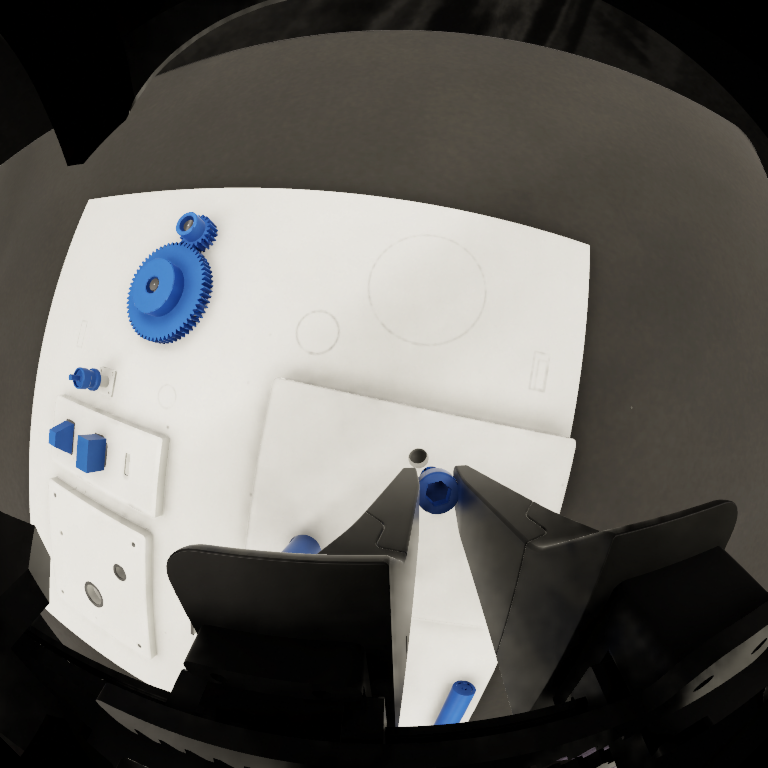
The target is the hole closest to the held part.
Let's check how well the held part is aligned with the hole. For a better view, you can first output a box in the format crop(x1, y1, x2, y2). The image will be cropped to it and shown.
crop(380, 410, 480, 510)
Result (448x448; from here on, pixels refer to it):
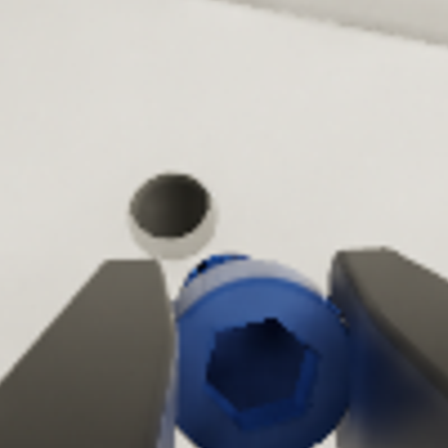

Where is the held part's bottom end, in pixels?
[227, 300]

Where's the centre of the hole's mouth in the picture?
[172, 217]

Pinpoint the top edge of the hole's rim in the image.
[172, 172]

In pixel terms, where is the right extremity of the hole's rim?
[217, 216]

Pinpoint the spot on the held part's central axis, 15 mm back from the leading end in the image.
[242, 334]

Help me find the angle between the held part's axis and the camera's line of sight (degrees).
10

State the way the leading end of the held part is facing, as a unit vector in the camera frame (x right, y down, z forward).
[0.06, 0.09, 0.99]

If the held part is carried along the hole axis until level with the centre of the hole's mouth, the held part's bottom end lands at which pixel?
[207, 239]

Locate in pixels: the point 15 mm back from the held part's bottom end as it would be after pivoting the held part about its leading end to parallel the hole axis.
[239, 339]

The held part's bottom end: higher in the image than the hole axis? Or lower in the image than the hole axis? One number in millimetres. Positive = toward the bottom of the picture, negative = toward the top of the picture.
2.4

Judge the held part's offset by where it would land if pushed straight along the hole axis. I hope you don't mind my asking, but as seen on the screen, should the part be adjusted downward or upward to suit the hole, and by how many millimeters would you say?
Upward, 2.4 mm

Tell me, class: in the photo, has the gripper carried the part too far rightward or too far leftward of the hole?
It has carried it too far rightward.

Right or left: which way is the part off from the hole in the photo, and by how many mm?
Right, 3.6 mm

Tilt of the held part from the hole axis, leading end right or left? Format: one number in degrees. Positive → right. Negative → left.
-1

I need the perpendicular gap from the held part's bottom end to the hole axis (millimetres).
4.3
